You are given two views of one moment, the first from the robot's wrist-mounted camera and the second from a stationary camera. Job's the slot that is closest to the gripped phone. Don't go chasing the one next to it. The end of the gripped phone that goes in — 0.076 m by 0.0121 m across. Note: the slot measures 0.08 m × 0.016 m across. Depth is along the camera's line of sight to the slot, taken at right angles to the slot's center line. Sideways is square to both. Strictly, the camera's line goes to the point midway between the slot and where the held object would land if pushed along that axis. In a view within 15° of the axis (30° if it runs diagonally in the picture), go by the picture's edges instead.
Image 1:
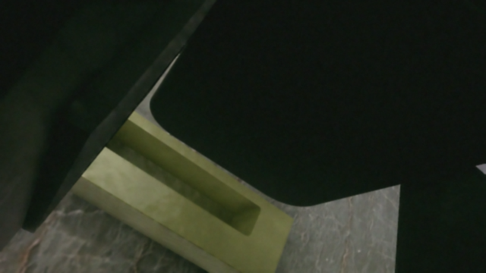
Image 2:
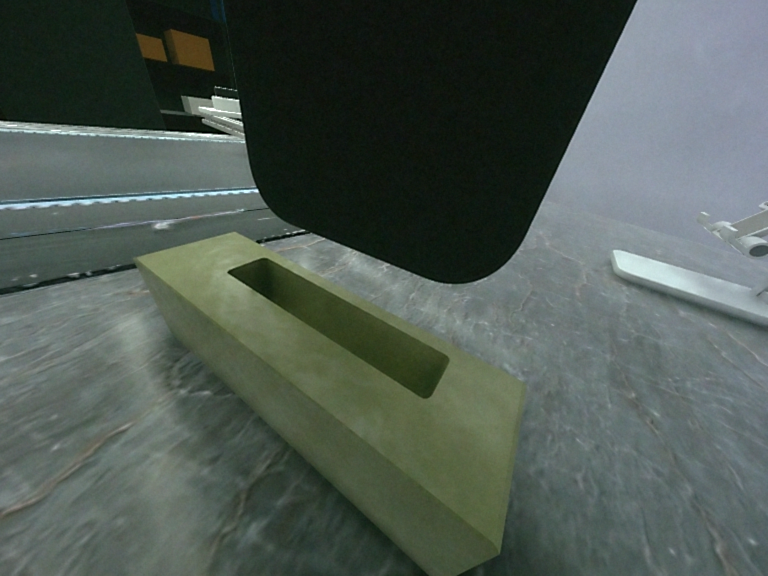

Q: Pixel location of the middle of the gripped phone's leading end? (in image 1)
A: (225, 156)
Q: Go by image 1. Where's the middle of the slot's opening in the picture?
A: (186, 177)
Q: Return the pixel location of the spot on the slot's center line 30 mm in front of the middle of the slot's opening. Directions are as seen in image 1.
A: (214, 162)
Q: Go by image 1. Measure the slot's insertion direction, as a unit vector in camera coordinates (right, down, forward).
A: [-0.48, 0.30, 0.83]
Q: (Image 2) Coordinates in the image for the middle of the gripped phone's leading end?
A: (361, 243)
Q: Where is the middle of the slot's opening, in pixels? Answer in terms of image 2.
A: (324, 309)
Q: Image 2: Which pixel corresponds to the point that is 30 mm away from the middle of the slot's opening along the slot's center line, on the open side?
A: (322, 216)
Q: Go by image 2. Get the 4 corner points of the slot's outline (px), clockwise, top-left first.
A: (224, 271), (264, 256), (451, 358), (428, 402)
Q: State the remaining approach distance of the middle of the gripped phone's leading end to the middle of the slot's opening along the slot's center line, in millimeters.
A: 21 mm
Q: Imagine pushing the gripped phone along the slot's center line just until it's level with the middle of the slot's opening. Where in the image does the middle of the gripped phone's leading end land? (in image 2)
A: (356, 302)
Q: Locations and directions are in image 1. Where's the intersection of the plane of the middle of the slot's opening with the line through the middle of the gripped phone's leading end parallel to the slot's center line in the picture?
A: (205, 167)
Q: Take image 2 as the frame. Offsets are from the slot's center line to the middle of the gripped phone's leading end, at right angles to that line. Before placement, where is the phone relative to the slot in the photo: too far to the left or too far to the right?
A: It's too far to the right.
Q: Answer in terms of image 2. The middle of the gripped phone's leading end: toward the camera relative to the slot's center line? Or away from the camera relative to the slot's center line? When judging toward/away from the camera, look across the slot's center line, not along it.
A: Away
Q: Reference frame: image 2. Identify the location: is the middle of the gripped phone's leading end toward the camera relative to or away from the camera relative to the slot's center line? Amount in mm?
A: Away, 4 mm
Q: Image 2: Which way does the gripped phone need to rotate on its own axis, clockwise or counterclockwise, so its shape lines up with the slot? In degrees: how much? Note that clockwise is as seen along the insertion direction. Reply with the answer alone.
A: Clockwise, 2°
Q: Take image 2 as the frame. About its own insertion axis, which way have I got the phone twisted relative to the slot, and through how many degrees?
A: Counterclockwise, through 2 degrees.
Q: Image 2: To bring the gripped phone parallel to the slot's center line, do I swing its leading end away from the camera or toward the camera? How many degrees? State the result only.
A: Away, 1°
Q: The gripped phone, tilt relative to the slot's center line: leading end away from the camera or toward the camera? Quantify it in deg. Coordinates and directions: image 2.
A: Toward, 1°
